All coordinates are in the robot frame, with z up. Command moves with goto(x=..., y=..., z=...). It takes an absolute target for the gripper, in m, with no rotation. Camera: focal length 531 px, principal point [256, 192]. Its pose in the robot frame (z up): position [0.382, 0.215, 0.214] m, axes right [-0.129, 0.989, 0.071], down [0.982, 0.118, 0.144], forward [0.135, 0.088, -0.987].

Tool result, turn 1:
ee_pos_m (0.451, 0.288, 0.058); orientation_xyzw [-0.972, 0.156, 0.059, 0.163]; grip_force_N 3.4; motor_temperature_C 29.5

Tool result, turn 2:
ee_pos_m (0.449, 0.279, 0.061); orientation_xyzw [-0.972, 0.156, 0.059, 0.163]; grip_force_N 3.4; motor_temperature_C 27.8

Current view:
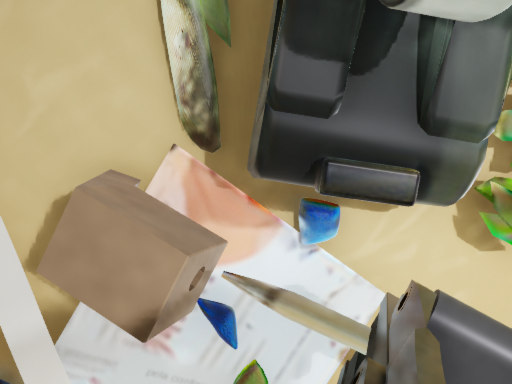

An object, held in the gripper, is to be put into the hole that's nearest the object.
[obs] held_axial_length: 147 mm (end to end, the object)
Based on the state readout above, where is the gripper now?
(0.449, 0.279, 0.061)
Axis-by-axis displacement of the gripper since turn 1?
(-0.002, -0.009, 0.003)
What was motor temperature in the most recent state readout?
27.8 C
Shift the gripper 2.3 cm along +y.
goto(x=0.449, y=0.302, z=0.061)
